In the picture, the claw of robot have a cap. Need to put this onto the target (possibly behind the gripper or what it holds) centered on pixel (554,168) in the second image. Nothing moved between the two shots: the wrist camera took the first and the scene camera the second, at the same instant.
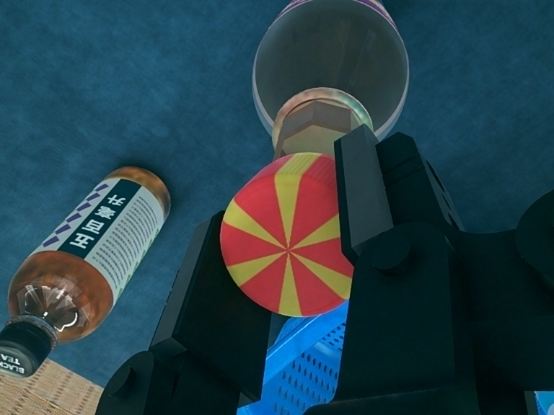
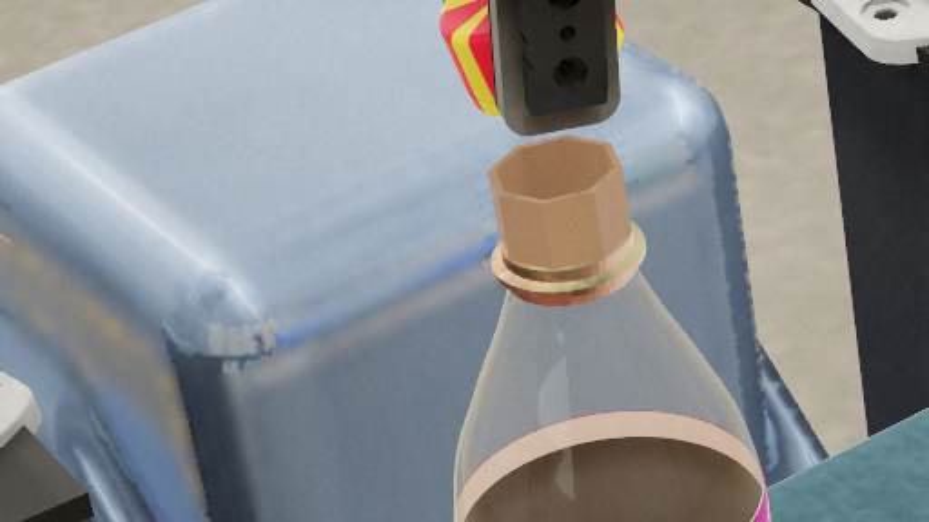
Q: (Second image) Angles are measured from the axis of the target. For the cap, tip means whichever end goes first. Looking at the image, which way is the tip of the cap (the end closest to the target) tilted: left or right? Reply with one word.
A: right
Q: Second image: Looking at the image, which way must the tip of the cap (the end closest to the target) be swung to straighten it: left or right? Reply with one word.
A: left
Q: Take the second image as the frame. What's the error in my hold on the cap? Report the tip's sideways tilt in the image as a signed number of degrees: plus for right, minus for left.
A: 18°
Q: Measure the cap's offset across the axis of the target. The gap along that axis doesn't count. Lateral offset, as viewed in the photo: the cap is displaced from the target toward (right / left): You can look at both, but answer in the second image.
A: Right
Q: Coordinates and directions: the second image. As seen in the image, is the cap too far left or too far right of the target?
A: Too far right
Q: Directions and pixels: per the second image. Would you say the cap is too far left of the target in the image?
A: No
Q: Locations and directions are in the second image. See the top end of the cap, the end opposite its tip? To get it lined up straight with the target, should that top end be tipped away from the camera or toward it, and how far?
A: Away from the camera, 3 degrees.
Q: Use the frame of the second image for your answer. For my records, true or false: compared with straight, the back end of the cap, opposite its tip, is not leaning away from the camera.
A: True
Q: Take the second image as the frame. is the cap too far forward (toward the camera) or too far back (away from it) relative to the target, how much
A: too far forward, 1 mm
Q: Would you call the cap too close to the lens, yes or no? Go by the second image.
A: Yes
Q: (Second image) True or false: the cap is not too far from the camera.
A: True
